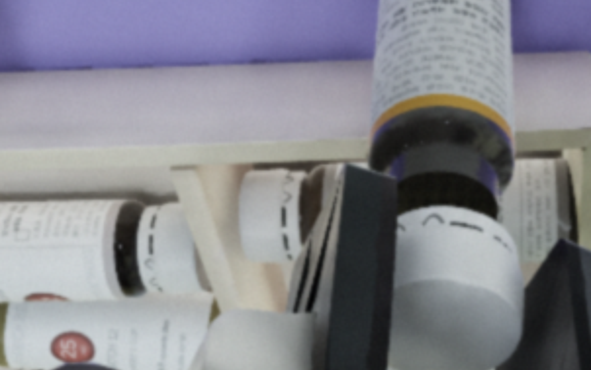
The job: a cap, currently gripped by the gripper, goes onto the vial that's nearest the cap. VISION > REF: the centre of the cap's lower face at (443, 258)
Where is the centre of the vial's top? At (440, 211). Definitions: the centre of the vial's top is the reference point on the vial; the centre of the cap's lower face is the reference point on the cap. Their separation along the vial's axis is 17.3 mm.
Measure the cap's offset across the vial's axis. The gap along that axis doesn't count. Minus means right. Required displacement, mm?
0.7 mm
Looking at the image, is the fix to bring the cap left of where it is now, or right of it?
The fix is to bring it left.
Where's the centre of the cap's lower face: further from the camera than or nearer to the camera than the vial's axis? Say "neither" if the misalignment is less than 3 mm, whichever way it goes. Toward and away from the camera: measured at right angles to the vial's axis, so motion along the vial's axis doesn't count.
nearer
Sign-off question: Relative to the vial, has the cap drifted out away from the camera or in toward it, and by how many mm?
In toward the camera, 9.7 mm
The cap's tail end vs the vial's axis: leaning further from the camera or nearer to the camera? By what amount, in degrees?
nearer, 4.2°
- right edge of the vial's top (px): (498, 212)
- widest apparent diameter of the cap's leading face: 148 px
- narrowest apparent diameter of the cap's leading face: 101 px
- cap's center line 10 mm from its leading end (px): (442, 313)
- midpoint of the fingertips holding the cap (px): (455, 260)
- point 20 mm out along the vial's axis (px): (438, 314)
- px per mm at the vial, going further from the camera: 4.2
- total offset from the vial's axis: 9.7 mm
